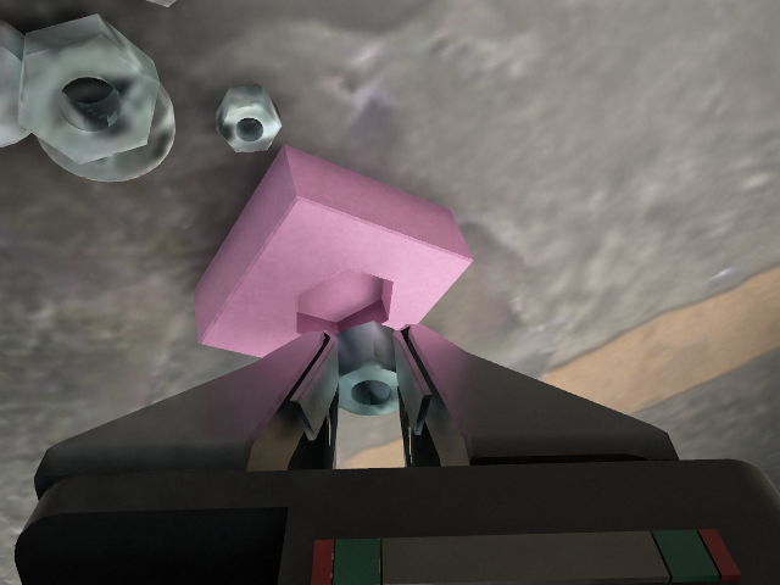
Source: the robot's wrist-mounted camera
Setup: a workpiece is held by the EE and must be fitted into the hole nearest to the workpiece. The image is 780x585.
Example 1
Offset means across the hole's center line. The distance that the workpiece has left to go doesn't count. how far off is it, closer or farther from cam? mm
farther, 0.8 mm
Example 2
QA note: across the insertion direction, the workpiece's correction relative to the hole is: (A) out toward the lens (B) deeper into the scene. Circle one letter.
A
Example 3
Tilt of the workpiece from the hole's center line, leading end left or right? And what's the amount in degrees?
Right, 11°
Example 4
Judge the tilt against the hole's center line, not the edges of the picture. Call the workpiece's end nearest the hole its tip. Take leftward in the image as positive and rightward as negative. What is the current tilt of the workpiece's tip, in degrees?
-11°
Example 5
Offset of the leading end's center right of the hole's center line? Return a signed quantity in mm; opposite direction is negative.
+2.8
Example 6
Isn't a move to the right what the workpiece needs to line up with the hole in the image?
No
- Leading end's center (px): [370, 348]
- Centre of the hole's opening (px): [344, 307]
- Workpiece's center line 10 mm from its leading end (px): [371, 388]
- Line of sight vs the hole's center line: 48°
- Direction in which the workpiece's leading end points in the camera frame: [-0.04, -0.72, 0.70]
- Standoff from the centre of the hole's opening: 11.8 mm
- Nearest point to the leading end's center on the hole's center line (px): [355, 349]
